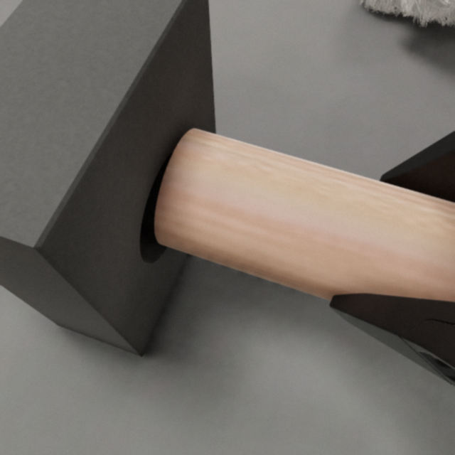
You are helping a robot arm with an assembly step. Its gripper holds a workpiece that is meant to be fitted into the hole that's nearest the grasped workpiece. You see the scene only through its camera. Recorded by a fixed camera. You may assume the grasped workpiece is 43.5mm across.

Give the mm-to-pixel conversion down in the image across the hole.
2.7
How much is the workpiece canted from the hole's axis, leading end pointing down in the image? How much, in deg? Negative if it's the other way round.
0
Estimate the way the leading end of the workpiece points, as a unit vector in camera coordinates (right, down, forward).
[-0.94, -0.30, 0.15]
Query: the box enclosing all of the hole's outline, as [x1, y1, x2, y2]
[140, 146, 190, 263]
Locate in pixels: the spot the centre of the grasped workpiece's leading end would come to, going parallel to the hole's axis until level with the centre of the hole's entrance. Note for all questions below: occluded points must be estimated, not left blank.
(173, 185)
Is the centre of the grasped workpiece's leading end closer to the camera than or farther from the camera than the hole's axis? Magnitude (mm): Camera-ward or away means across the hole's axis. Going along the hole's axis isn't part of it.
1 mm closer
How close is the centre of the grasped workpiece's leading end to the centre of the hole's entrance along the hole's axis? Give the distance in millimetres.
2 mm
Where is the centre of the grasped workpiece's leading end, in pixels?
(179, 187)
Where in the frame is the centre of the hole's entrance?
(167, 206)
